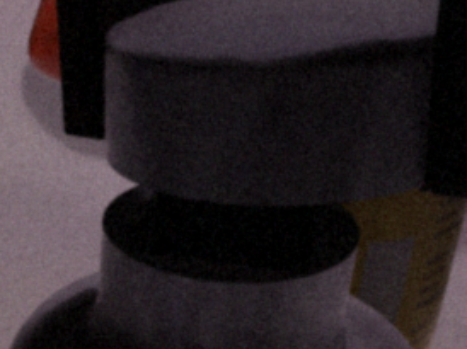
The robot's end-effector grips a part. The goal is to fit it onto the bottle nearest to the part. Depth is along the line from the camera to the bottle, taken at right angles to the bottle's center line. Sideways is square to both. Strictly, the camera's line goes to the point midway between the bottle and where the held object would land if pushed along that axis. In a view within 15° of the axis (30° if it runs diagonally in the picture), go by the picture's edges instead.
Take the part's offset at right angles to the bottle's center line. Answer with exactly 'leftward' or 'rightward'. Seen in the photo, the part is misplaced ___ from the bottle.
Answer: rightward
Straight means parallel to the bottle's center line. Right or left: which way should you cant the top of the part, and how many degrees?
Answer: Right, 4 degrees
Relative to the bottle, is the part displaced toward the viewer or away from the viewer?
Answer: Toward the viewer
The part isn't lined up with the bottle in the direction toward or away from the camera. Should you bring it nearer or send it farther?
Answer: Farther
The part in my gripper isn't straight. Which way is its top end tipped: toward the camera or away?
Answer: Away from the camera.
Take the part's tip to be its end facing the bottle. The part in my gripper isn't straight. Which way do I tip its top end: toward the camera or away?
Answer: Toward the camera.
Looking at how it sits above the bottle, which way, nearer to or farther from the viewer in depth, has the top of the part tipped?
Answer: Away from the viewer
